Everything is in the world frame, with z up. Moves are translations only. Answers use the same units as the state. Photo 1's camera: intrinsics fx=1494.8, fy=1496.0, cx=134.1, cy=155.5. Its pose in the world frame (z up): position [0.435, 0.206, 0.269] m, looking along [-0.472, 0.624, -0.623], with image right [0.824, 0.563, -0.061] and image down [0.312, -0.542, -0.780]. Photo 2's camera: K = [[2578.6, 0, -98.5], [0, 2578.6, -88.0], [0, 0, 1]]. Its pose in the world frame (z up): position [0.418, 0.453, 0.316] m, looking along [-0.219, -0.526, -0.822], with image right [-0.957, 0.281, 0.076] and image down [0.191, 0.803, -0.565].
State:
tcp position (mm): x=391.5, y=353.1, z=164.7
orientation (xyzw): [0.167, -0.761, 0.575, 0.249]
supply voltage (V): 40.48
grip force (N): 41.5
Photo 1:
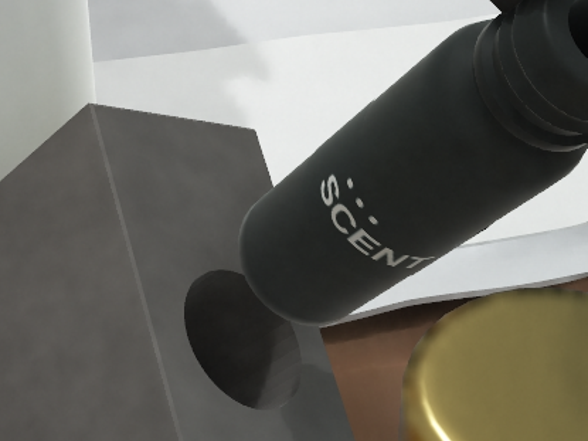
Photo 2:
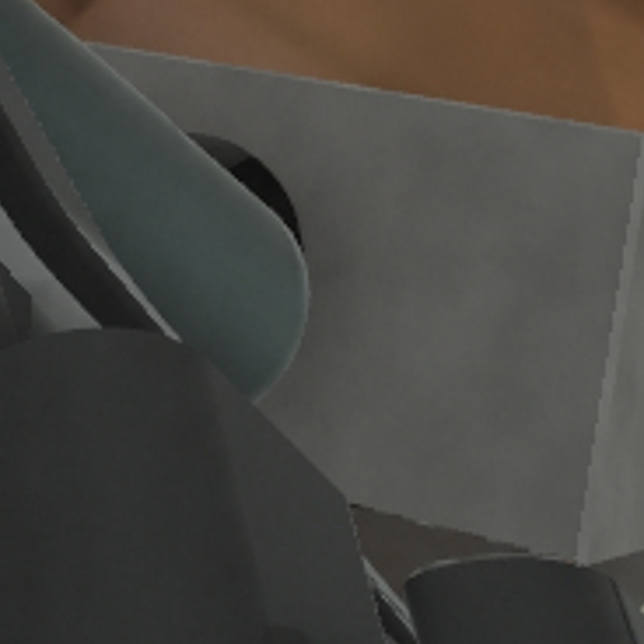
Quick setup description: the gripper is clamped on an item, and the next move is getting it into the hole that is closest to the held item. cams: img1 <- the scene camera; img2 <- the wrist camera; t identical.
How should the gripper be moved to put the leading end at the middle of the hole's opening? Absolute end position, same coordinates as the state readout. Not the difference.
x=387.1, y=342.6, z=153.4

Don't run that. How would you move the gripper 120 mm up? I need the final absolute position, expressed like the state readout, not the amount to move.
x=391.5, y=353.1, z=284.7
